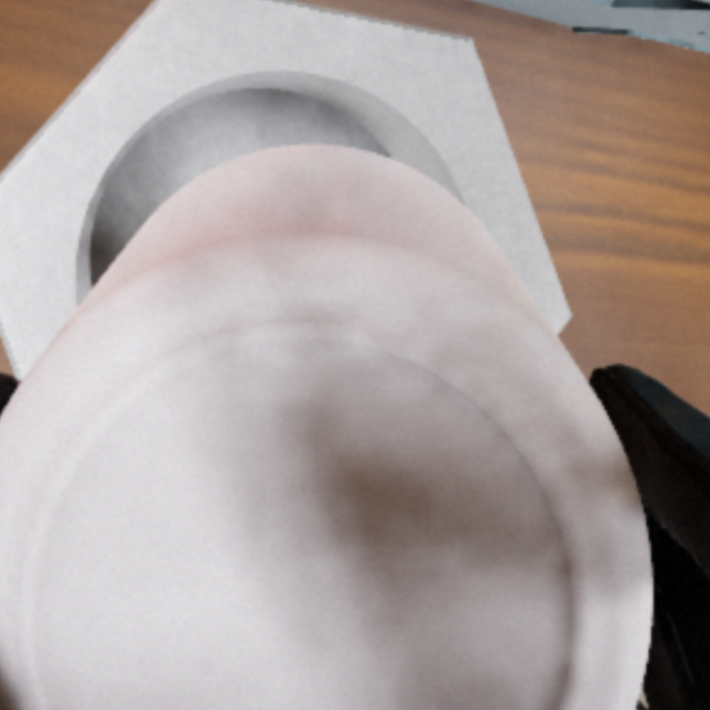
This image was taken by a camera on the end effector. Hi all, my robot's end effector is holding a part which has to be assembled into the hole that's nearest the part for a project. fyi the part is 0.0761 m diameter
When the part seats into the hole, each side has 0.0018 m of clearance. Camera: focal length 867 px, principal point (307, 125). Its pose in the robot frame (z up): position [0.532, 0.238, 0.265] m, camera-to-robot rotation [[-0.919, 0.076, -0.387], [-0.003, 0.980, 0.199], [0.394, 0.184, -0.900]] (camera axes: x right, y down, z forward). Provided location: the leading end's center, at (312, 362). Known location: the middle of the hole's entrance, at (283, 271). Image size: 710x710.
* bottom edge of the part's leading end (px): (312, 586)
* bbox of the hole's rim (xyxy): [75, 71, 474, 476]
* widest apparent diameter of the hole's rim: 409 px
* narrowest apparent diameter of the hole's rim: 396 px
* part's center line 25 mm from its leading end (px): (311, 401)
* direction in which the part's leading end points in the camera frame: [0.01, 0.05, 1.00]
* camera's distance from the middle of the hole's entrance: 17.3 cm

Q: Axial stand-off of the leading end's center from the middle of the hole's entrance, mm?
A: Can't tell exactly from nearly end-on: probably 14 to 32 mm. A side view would settle it.
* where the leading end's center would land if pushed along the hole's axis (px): (294, 340)

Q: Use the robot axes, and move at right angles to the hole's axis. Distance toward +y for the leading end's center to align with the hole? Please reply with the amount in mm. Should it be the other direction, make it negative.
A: -13.2

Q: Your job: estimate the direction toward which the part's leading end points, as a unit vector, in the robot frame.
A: [-0.40, 0.25, -0.88]

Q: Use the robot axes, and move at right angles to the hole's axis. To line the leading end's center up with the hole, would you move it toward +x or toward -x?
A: +x

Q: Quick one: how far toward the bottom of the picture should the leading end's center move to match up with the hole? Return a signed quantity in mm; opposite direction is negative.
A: -13.5

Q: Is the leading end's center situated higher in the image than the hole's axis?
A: no

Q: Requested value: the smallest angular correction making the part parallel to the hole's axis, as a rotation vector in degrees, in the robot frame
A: [-1, -10, -3]
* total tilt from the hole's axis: 11 deg
